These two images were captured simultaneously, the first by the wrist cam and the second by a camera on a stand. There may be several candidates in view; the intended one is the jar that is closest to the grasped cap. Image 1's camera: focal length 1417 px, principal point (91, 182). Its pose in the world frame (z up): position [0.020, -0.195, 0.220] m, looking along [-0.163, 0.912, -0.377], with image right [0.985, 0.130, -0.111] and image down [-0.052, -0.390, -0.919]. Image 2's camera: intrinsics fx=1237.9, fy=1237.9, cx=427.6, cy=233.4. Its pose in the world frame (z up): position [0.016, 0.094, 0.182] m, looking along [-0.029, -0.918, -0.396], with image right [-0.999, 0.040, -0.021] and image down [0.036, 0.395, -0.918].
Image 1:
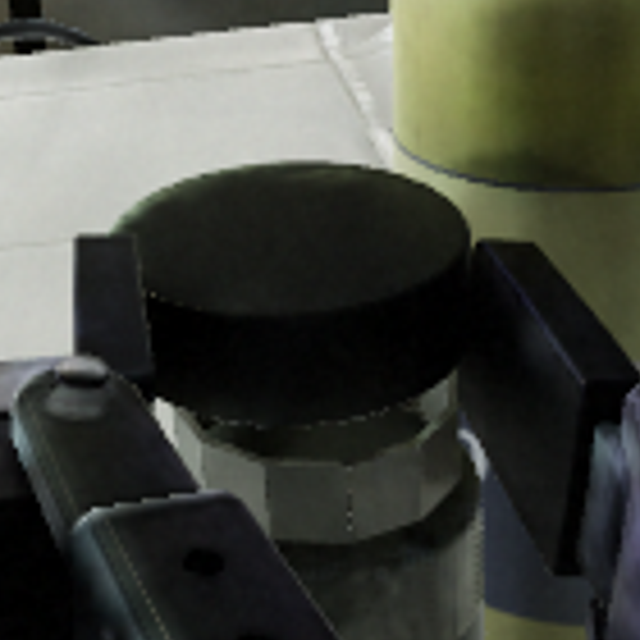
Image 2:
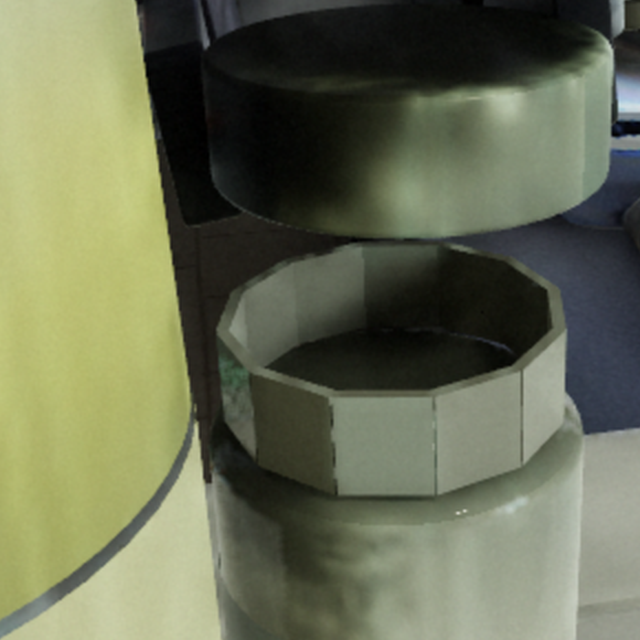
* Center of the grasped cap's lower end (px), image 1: (289, 332)
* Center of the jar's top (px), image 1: (315, 386)
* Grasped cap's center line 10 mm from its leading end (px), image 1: (284, 261)
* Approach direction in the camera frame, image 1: [0.11, 0.92, 0.38]
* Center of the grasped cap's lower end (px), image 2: (410, 168)
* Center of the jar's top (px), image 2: (391, 309)
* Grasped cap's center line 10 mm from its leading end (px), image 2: (407, 81)
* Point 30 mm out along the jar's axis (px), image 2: (381, 43)
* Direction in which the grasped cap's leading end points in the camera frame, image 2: [0.02, 0.93, 0.38]
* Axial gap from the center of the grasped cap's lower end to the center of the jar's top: 13.3 mm
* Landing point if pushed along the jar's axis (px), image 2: (413, 274)
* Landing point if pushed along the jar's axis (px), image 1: (295, 422)
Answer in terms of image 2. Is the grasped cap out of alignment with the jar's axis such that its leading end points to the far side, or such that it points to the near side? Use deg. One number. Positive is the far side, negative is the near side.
-1
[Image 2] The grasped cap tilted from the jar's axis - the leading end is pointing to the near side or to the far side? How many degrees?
Near side, 1 degree
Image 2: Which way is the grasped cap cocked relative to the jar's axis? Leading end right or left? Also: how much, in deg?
0 degrees
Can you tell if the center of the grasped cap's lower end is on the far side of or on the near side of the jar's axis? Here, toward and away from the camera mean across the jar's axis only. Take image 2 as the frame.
Far side
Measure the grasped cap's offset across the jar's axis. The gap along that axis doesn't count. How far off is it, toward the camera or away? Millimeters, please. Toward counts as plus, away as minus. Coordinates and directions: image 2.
-8.8 mm
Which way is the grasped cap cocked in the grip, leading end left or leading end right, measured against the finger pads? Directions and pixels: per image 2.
Left
